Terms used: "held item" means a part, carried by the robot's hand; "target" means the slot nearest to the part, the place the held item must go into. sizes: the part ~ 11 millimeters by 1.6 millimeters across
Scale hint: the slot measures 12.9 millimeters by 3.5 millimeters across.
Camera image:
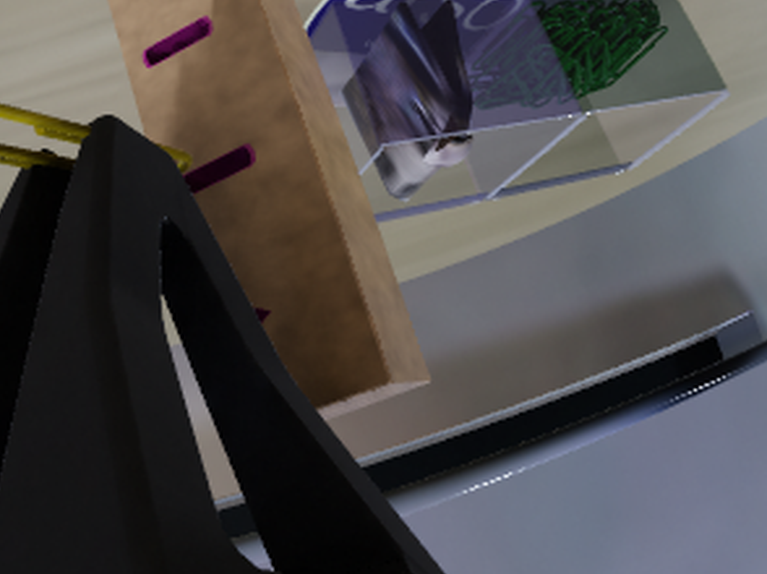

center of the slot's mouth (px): (216, 170)
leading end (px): (176, 173)
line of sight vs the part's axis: 32°
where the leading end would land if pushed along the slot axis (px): (212, 187)
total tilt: 5°
